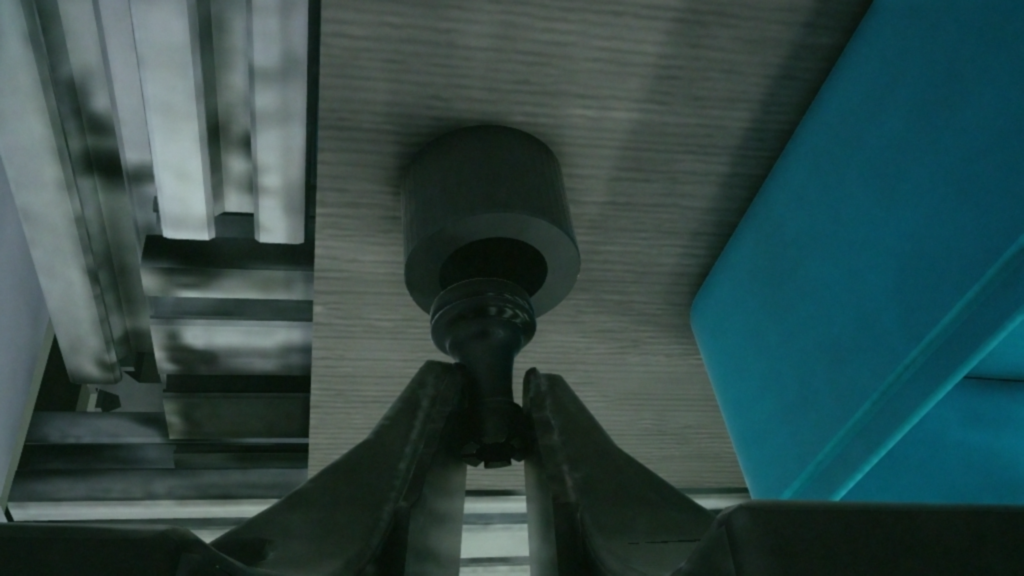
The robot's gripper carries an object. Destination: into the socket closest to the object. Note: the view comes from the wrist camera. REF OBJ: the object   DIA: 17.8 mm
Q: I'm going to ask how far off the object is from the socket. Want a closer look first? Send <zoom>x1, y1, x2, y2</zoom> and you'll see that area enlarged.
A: <zoom>290, 150, 630, 490</zoom>
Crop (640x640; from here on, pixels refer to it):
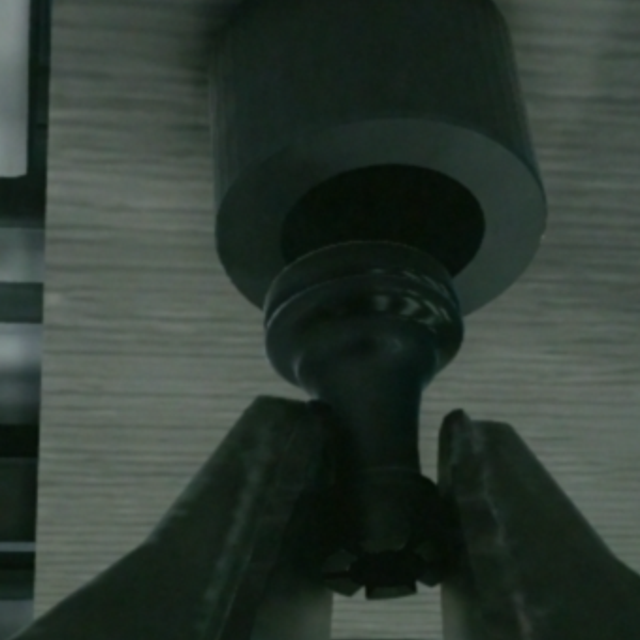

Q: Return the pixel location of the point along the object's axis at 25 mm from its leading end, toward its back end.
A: (385, 545)

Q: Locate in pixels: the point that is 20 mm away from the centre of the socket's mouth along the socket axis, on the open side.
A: (405, 409)

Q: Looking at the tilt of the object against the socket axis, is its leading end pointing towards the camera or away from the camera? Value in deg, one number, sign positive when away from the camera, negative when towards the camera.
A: -4

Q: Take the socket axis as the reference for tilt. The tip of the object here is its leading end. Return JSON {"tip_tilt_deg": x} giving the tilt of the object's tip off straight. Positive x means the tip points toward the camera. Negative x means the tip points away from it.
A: {"tip_tilt_deg": 4}

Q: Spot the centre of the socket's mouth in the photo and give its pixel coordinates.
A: (383, 236)

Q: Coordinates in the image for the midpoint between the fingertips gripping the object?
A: (387, 395)

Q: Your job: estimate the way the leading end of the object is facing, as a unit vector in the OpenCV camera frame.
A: [-0.10, -0.80, 0.60]

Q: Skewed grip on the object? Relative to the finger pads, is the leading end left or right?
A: Left

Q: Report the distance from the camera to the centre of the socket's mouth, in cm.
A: 15.9 cm

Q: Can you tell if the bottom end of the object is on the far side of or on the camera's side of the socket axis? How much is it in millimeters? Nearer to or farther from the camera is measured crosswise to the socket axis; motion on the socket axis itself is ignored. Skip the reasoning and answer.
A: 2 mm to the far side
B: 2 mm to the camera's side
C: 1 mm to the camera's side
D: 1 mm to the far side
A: C

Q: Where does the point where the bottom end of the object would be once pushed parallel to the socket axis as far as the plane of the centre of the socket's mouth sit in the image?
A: (352, 233)

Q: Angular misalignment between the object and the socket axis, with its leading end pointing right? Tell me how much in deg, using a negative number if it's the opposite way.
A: 1

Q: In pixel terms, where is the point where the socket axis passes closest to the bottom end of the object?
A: (391, 299)

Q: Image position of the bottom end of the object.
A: (360, 296)
